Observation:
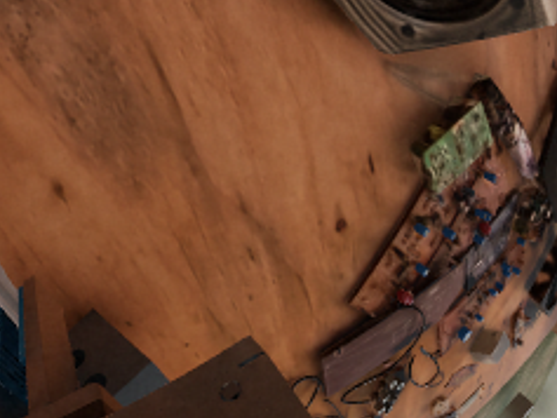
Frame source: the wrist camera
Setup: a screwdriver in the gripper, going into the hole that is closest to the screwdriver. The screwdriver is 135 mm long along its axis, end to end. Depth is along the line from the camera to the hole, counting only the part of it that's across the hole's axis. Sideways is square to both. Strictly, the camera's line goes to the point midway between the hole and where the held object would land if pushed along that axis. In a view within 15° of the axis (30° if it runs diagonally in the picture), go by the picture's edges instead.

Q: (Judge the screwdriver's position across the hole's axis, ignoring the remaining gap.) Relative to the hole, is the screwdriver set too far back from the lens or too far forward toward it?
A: Too far forward toward the lens, 3 mm.
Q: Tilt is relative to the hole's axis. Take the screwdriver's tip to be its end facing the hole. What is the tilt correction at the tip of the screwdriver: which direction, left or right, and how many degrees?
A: Right, 2°
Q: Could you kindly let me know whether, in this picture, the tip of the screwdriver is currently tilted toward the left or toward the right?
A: The tip is tilted toward the left.
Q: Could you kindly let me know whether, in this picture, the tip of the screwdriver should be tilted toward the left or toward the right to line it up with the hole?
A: The tip should be tilted toward the right.
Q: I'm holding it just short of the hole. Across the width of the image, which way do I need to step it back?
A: To the right.
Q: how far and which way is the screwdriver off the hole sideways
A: 3 mm left
